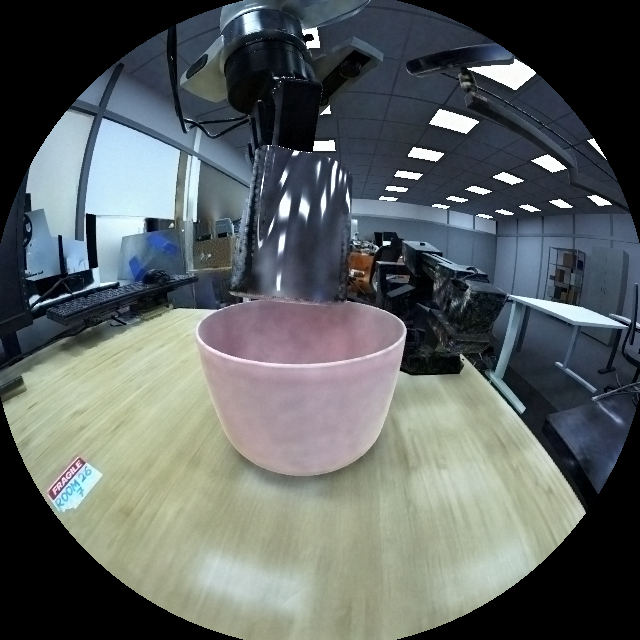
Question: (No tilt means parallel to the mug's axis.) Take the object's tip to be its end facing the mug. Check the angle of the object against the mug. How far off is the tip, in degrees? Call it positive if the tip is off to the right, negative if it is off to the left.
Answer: -6°

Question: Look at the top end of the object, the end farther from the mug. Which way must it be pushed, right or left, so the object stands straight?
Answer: Left

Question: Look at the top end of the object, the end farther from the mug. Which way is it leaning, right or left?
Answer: Right

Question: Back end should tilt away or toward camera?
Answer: toward

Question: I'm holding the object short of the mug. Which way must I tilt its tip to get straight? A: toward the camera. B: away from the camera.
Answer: B

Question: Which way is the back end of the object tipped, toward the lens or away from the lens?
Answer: Away from the lens

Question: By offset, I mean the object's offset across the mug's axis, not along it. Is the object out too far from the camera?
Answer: Yes

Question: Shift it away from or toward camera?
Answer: Toward

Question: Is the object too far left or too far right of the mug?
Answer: left
